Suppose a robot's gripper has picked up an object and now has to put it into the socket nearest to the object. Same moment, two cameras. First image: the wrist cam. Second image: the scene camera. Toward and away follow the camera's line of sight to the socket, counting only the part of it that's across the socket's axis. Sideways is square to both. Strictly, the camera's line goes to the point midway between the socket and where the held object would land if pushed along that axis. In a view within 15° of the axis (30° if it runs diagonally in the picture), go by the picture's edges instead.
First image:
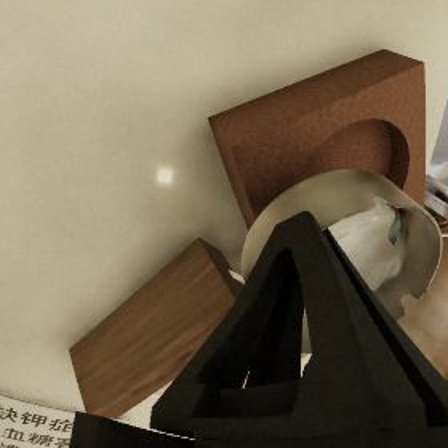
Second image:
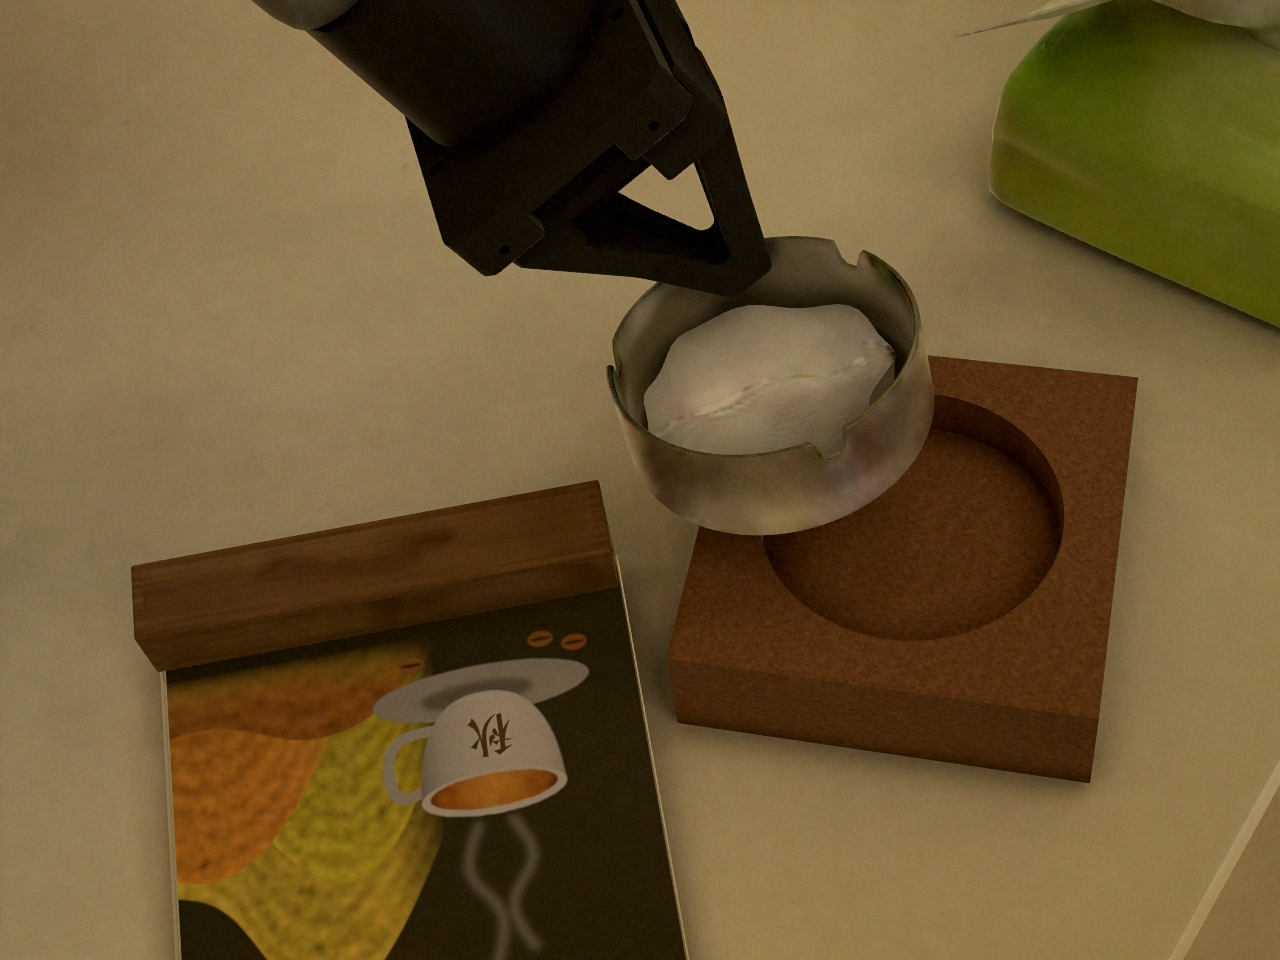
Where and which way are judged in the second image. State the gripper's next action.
Tilt the object's rear end 7 deg right and 7 deg to the near side, pivoting on its leading end. Move the object 33.2 mm right and 10.9 mm to the near side. Then guide it straight in.
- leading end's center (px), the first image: (328, 246)
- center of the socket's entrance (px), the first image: (354, 189)
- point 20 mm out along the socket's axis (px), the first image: (377, 208)
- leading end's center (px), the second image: (782, 422)
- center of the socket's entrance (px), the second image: (910, 511)
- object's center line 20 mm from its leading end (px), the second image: (768, 369)
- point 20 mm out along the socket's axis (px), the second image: (909, 467)
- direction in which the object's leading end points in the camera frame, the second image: [0.23, 0.67, 0.71]
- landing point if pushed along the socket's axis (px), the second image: (787, 484)
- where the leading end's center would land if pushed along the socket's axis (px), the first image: (298, 214)
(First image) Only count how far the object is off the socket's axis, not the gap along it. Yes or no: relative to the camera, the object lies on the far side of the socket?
No
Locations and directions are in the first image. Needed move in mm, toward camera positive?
-18.7 mm
